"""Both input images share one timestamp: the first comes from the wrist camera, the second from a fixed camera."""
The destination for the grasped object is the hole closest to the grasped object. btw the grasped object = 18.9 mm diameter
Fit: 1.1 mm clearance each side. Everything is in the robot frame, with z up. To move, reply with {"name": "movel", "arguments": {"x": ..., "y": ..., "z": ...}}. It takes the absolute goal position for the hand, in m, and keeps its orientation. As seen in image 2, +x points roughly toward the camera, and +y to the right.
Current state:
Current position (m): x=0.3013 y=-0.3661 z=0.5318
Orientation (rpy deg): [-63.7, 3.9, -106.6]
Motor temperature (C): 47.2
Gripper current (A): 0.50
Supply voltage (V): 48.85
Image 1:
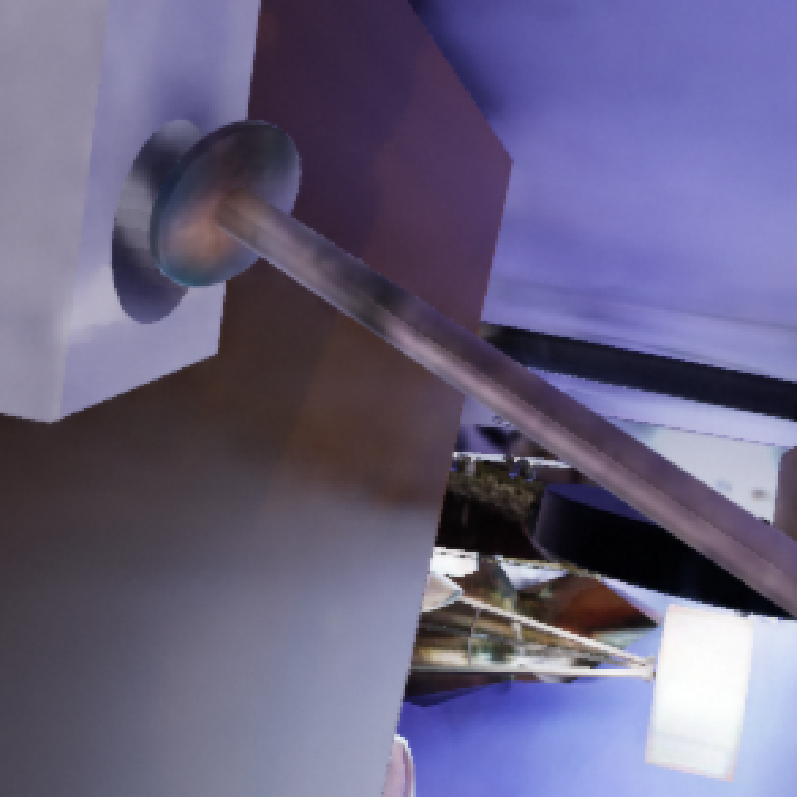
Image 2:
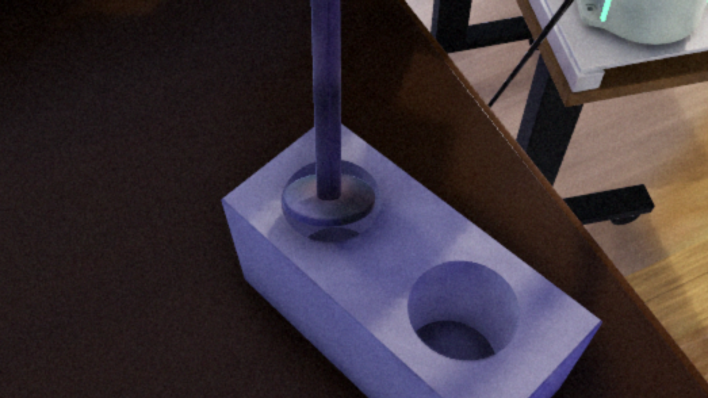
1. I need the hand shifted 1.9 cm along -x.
{"name": "movel", "arguments": {"x": 0.2823, "y": -0.3661, "z": 0.5318}}
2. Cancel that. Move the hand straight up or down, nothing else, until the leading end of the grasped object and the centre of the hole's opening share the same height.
{"name": "movel", "arguments": {"x": 0.3013, "y": -0.3661, "z": 0.5274}}
